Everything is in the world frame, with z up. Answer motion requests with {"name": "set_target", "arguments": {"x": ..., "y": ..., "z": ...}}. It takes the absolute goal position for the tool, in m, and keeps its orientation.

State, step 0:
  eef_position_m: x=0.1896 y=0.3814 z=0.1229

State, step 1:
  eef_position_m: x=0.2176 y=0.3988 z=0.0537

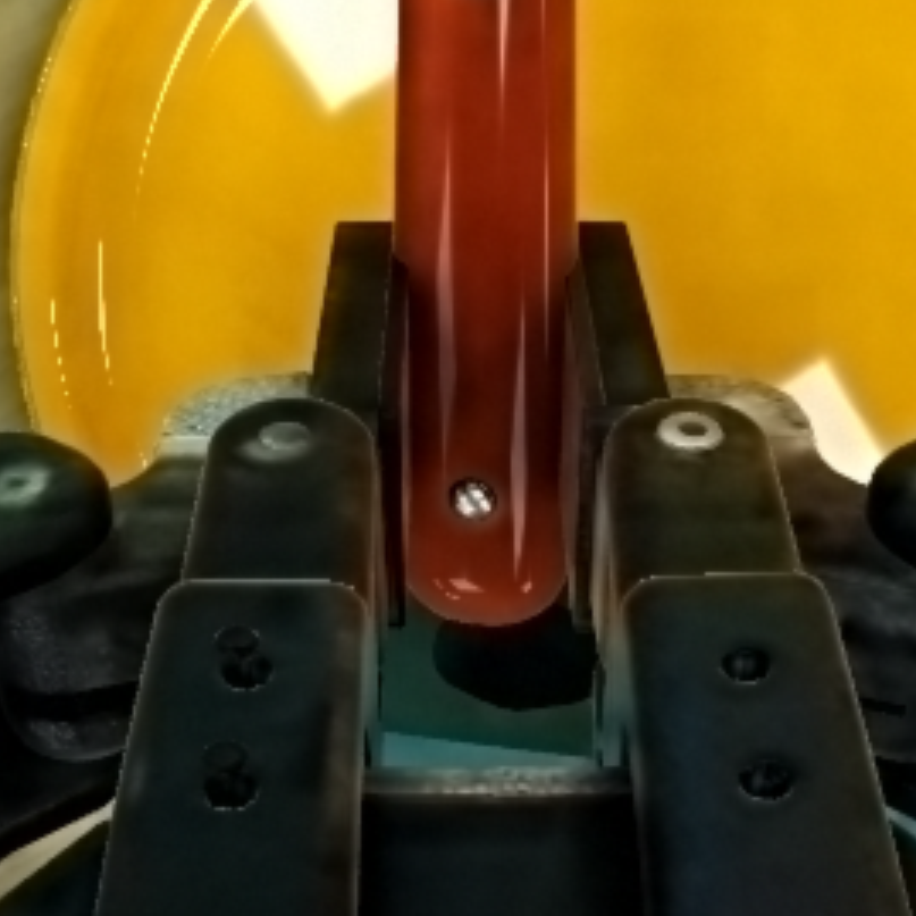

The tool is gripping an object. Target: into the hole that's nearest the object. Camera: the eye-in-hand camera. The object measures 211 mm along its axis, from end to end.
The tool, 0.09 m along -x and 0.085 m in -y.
{"name": "set_target", "arguments": {"x": 0.1276, "y": 0.3138, "z": 0.0537}}
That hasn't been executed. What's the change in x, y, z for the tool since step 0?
x=0.0280 y=0.0174 z=-0.0692
